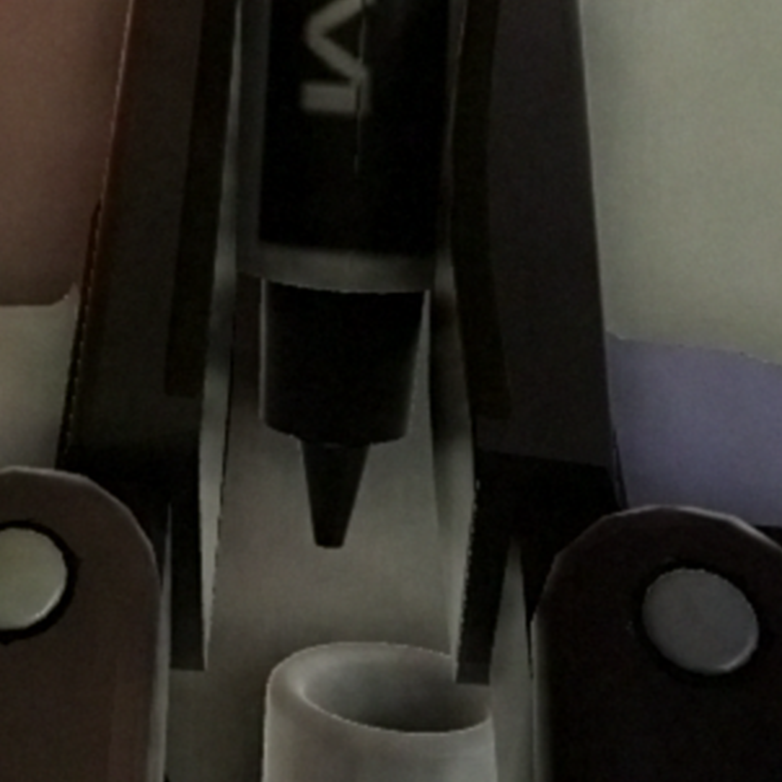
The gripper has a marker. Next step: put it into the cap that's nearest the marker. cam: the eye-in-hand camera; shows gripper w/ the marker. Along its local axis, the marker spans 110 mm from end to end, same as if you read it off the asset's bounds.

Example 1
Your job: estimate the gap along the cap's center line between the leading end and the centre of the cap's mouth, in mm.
8.2

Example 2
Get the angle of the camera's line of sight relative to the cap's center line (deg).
69

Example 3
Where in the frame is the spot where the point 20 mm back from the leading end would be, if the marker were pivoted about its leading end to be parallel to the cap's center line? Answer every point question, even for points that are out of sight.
x=350, y=238

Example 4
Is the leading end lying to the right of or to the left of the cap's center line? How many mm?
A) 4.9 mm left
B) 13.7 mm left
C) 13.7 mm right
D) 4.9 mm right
A

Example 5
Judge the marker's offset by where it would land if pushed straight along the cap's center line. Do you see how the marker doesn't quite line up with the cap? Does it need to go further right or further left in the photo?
It needs to go further right.

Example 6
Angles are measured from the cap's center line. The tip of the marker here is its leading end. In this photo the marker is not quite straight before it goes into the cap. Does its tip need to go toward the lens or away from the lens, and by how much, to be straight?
Toward the lens, 2°

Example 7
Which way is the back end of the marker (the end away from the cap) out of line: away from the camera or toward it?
Toward it

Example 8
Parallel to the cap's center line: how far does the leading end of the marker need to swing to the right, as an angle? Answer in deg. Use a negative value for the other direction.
-1

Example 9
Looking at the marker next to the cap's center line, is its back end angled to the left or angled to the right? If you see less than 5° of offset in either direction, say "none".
none

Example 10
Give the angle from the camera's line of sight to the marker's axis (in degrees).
71

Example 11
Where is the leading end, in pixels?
x=329, y=543

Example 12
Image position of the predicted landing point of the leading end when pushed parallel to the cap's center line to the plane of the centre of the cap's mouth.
x=320, y=669

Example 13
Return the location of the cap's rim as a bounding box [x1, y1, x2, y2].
[302, 649, 490, 728]

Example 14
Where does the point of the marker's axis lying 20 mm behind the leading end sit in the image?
x=345, y=239

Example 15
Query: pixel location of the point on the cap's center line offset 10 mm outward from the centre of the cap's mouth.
x=406, y=530

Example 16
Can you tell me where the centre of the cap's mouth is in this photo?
x=395, y=686

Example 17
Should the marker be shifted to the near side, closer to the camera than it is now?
Yes

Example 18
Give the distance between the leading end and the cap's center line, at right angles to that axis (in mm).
5.1
